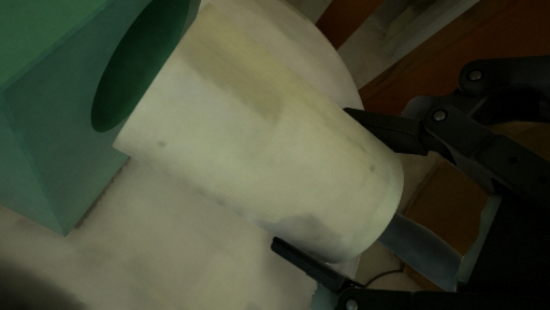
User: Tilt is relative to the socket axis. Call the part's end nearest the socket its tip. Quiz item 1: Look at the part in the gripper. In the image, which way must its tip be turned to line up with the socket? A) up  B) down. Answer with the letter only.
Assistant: B
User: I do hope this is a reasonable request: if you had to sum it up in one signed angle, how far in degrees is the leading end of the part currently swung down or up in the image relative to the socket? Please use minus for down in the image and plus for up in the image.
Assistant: +2.3°
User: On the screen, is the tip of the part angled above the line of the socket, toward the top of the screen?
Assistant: Yes
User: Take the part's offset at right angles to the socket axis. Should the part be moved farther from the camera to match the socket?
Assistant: Yes
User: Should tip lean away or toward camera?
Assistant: away
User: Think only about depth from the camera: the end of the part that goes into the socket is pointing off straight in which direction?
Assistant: Toward the camera
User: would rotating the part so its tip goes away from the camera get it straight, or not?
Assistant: yes
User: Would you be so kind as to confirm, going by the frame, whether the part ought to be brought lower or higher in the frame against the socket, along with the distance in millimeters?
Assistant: Higher, 1.1 mm
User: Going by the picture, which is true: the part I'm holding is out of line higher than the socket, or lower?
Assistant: lower
